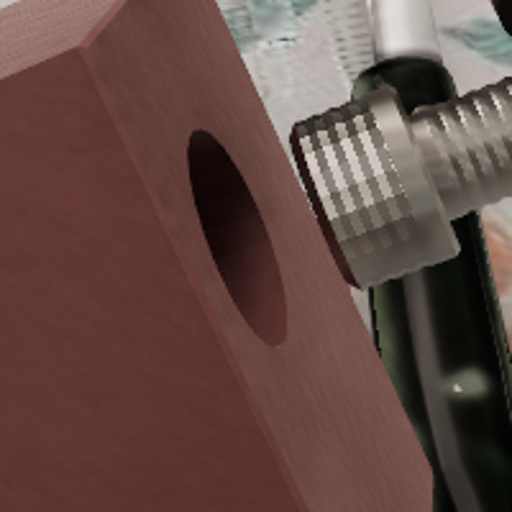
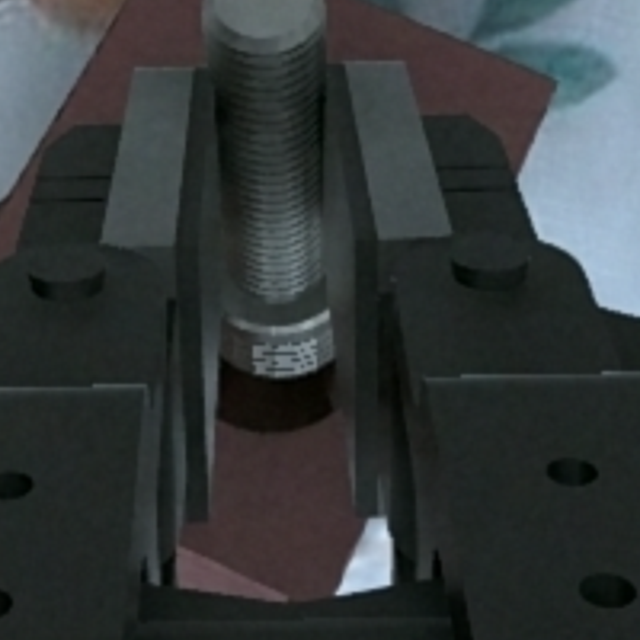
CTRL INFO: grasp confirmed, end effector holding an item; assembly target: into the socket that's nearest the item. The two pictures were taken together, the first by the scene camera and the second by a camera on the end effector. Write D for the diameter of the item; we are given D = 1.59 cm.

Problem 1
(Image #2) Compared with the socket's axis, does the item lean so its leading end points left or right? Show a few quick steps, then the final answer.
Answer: Leading end at (279, 309)
30 mm back along its center line: (270, 139)
If it were straight, that would be at (311, 165)
The difference has a component of 45.7 px left
At about 11.61 px/mm, that's 45.7 / 11.61 = 3.9 mm
Its back end leans asin(3.9 / 30) = 7° that way, so its leading end points right
Final answer: Right
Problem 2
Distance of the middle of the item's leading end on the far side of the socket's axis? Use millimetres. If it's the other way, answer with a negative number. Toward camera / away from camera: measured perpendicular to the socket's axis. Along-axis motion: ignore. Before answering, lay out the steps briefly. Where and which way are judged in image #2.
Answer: Image #2: leading end at (279, 309), socket at (267, 338)
Image #1: leading end at (318, 209), socket at (239, 237)
Let g be the gap along the axis, d the offset away from image #2's camera, and s the offset to the right in image #2
s ≈ 0.6 mm
In image #2 it looks 3.0 mm out along the axis: 0.41 g + 0.91 d = 3.0
In image #1 it looks 7.3 mm out along the axis: 0.97 g + 0.13 d - 0.22 s = 7.3
Solving: g = 7.7 mm, d = -0.2 mm
Final answer: -0.2
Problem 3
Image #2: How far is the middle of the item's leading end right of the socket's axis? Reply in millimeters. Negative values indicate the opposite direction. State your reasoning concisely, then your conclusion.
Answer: Leading end at (279, 309), socket at (267, 338)
Gap along the axis ≈ 7.8 mm
Pushed straight in, it lands at (272, 340)
Its miss has a component of 5.4 px right
Scale that way ≈ 9.68 px/mm
Offset = 5.4 / 9.68 = 0.6 mm
Final answer: 0.6
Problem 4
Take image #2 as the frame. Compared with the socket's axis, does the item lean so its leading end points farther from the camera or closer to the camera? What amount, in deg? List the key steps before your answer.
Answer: If it were straight, the item would be seen about 25° from end-on
It's seen about 29° from end-on
Its back end leans 29 - 25 = 4° farther from the camera, so its leading end points closer to the camera
Final answer: Closer, 4°
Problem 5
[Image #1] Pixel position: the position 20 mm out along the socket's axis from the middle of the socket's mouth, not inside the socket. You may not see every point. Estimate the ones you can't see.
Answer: (452, 158)
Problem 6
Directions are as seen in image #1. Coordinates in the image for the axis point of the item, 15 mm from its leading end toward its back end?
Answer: (483, 146)
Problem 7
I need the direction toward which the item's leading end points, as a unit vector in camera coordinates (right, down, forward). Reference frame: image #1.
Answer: [-0.90, 0.37, 0.23]
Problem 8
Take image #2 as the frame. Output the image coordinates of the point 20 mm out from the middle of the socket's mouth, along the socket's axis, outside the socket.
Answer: (285, 253)
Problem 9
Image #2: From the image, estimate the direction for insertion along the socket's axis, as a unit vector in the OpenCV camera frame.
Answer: [-0.07, 0.50, 0.86]
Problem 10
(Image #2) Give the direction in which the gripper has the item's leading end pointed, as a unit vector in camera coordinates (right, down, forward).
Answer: [0.05, 0.57, 0.82]
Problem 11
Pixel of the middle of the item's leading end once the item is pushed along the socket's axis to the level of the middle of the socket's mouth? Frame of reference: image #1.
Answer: (238, 239)
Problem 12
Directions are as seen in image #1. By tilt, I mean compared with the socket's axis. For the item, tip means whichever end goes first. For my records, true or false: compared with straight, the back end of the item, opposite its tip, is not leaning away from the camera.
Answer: False
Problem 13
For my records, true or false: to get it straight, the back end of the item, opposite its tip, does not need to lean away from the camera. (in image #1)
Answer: True
